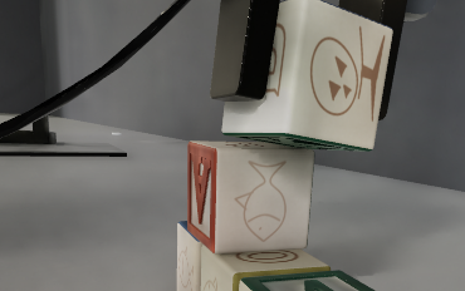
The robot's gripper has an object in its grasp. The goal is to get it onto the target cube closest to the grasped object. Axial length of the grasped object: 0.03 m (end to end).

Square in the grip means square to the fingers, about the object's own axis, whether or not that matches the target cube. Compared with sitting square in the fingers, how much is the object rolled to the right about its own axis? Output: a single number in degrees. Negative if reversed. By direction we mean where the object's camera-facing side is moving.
+11
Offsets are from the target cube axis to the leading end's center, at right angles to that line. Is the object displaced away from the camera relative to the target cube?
Yes
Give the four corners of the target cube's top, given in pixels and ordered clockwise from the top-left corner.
[214, 256], [306, 250], [333, 265], [233, 273]
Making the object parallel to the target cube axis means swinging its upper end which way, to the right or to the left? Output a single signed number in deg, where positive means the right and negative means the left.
-4
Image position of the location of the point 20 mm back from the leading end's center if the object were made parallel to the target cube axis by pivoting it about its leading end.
[300, 62]
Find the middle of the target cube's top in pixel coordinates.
[273, 260]
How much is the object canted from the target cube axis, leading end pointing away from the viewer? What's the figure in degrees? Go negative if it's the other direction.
-7
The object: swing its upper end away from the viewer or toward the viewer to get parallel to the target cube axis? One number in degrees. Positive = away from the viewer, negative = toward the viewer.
-7
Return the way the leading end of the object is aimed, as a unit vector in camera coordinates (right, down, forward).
[-0.12, 0.97, 0.19]
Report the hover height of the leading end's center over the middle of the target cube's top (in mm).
32.6
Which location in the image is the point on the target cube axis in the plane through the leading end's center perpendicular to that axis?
[281, 143]
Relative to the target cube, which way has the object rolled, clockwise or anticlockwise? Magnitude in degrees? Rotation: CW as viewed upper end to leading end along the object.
12 deg anticlockwise
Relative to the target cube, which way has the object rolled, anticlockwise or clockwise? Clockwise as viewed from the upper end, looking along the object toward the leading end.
Anticlockwise
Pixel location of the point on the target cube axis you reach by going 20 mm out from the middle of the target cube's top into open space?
[278, 190]
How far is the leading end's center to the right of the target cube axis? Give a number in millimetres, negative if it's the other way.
+3.5
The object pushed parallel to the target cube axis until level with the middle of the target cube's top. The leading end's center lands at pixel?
[285, 259]
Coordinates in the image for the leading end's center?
[294, 143]
